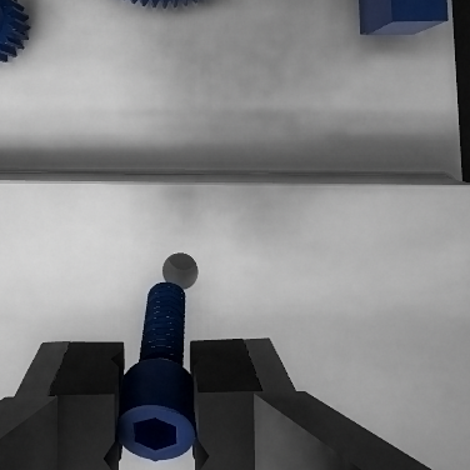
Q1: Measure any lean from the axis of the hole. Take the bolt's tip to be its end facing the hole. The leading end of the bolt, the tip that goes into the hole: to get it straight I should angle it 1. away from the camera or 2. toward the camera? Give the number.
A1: 1
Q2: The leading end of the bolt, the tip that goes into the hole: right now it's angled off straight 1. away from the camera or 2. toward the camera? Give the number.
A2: 2
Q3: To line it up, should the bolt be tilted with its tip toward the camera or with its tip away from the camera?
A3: Tilt it 23° with its tip away from the camera.
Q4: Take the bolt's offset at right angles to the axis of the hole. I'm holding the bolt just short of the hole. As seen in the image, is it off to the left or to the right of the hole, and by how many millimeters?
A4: To the left, 2.1 mm
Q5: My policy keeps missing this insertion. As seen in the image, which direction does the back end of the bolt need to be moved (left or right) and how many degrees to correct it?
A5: Left, 5 degrees
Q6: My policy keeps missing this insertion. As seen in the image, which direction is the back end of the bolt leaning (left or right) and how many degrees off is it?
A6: Right, 5 degrees
